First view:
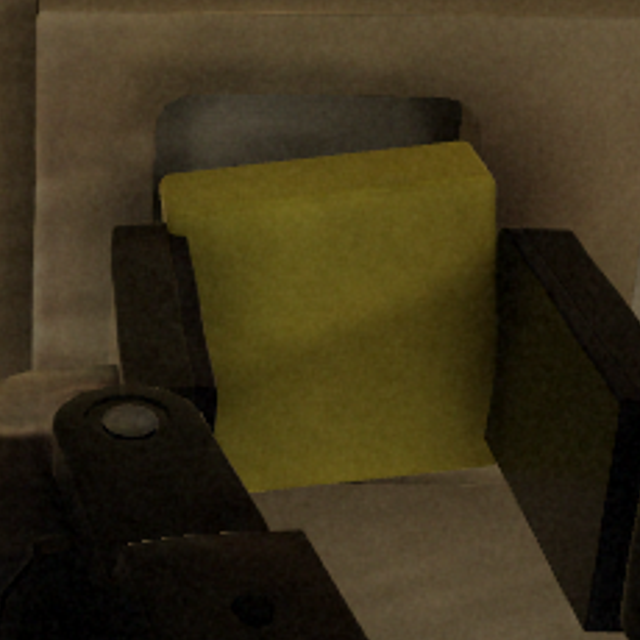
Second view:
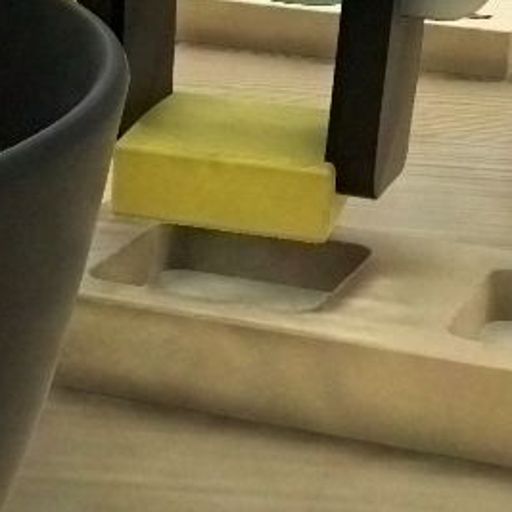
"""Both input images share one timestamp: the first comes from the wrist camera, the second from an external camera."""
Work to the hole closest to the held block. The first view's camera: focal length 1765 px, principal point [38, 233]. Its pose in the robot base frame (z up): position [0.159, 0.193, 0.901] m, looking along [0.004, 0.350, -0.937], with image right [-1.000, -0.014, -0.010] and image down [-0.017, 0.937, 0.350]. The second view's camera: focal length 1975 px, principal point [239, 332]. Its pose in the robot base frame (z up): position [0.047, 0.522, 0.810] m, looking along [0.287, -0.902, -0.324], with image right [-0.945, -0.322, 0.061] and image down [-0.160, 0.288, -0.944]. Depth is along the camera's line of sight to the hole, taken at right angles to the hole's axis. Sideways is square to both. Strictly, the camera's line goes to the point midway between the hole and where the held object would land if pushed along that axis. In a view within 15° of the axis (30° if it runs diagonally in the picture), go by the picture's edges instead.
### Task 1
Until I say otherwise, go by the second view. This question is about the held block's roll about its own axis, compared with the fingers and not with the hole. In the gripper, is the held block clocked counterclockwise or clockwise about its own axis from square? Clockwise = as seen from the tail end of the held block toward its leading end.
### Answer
counterclockwise
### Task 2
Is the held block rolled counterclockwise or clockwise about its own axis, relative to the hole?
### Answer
counterclockwise
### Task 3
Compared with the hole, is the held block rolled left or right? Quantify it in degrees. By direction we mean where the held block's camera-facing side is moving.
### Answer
7° right
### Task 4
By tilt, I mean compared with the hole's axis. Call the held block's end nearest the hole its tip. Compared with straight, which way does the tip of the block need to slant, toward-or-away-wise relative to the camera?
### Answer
Toward the camera
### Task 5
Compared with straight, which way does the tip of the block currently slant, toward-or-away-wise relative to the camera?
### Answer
Away from the camera
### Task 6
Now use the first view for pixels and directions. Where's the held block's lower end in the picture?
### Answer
[321, 297]
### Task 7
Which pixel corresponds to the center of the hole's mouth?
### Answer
[308, 260]
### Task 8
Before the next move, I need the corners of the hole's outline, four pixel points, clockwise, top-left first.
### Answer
[155, 92], [485, 97], [451, 418], [143, 412]
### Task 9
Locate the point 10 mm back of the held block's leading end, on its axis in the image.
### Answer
[338, 342]
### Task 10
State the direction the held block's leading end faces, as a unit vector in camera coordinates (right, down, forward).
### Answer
[-0.02, -0.39, 0.92]
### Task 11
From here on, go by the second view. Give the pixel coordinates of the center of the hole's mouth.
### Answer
[234, 260]
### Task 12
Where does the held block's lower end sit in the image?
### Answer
[238, 199]
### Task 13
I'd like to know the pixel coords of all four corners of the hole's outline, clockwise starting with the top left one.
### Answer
[78, 276], [170, 215], [379, 246], [309, 313]
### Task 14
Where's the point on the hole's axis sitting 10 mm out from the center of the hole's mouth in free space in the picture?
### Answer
[239, 194]
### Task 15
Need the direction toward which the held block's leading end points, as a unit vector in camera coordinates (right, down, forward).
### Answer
[-0.07, 0.93, 0.37]
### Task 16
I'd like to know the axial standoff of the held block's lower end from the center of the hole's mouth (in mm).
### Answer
9
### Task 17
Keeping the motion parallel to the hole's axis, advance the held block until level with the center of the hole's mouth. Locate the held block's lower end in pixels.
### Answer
[234, 261]
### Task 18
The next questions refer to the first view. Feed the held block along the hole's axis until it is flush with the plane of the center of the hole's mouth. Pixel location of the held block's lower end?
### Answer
[309, 263]
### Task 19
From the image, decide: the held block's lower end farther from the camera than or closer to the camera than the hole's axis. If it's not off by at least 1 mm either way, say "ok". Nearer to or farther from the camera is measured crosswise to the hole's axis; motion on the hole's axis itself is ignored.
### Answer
ok
